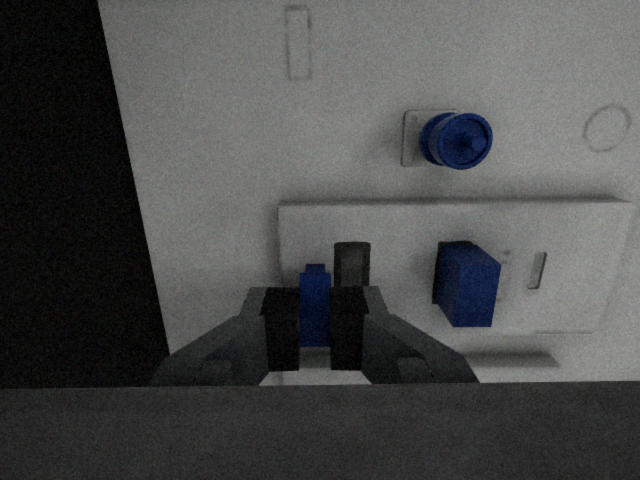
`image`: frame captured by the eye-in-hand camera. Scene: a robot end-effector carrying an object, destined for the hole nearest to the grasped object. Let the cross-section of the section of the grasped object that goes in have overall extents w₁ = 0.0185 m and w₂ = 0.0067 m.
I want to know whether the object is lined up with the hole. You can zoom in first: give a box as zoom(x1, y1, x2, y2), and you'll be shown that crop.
zoom(250, 220, 390, 360)
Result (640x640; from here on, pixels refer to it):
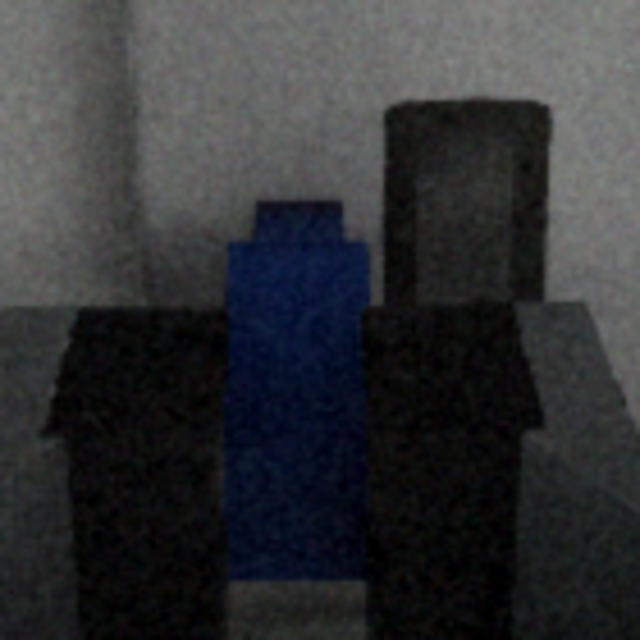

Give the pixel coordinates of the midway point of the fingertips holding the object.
[296, 385]

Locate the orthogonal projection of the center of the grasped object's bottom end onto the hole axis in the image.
[465, 253]

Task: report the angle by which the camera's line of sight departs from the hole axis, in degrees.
26°

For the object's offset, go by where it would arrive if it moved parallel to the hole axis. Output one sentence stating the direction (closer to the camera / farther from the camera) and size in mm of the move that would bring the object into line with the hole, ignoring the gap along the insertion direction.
Move it 4.0 mm closer to the camera.

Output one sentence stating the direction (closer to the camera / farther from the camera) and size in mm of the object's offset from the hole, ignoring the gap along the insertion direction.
The object is 4.0 mm farther from the camera.

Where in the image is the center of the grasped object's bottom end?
[298, 307]

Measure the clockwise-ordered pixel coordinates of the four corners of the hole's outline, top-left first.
[417, 132], [517, 131], [510, 361], [415, 361]

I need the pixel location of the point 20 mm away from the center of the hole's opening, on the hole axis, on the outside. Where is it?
[489, 384]

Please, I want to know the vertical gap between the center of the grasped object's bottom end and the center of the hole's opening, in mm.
0.5 mm

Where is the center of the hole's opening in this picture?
[464, 250]

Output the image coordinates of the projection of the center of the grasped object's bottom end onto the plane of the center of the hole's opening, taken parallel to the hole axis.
[299, 304]

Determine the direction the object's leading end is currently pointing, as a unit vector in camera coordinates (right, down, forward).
[-0.01, -0.35, 0.94]

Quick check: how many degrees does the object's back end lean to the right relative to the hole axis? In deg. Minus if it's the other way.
1

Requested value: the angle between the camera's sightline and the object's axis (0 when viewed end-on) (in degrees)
29°
